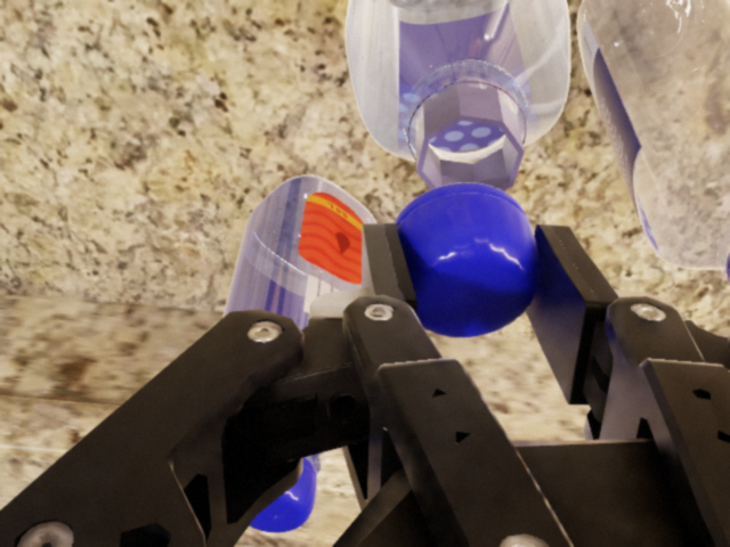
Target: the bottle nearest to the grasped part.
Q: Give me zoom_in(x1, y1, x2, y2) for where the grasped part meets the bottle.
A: zoom_in(310, 10, 650, 350)
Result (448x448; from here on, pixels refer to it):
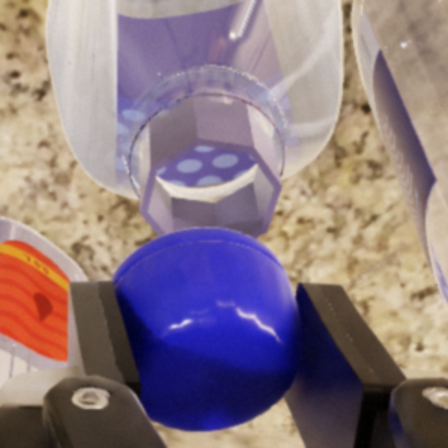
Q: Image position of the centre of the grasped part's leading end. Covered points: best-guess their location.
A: [194, 294]
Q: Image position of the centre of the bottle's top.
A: [210, 200]
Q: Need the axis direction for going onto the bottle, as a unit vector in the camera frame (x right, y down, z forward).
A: [0.04, -0.66, 0.75]
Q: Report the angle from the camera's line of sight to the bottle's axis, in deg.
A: 33
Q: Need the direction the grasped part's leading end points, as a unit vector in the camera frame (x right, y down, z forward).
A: [-0.04, -0.71, 0.70]
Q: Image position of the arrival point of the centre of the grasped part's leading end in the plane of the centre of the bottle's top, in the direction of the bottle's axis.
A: [188, 213]
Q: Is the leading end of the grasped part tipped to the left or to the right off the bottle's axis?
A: left
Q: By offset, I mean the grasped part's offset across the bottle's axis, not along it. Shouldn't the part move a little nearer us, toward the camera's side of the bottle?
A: Yes
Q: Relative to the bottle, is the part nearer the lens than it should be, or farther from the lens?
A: Farther
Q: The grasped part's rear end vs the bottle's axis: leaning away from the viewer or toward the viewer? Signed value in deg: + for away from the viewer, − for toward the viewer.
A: 5
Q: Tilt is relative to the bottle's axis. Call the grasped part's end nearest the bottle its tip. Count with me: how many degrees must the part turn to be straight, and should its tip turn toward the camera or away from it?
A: 5 degrees, away from the camera.
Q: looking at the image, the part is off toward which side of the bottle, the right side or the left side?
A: the left side
